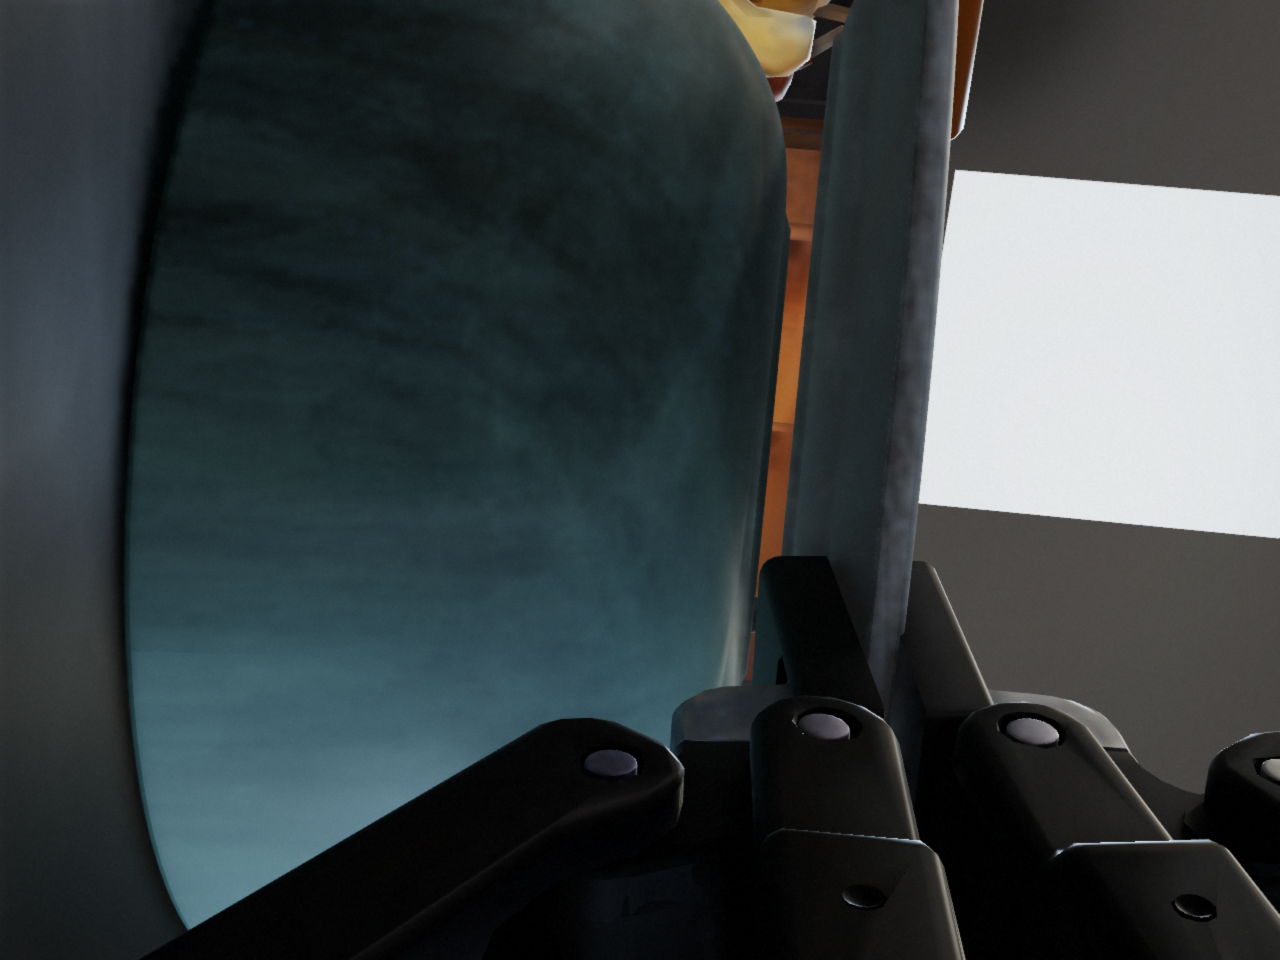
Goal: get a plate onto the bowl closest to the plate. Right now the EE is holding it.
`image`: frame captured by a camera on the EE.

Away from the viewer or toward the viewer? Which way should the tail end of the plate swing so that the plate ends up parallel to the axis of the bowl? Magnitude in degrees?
1.5 degrees away
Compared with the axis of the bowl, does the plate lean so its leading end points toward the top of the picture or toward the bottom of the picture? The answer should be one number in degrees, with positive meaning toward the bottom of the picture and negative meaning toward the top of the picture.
0.1
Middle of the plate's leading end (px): (794, 447)
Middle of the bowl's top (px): (768, 452)
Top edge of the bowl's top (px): (792, 213)
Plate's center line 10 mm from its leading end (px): (856, 453)
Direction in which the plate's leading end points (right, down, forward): [-0.99, -0.10, 0.10]
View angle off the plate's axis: 89.7 degrees
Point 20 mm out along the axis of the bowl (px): (895, 464)
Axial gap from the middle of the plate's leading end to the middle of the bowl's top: 4 mm
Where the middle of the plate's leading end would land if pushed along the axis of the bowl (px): (769, 445)
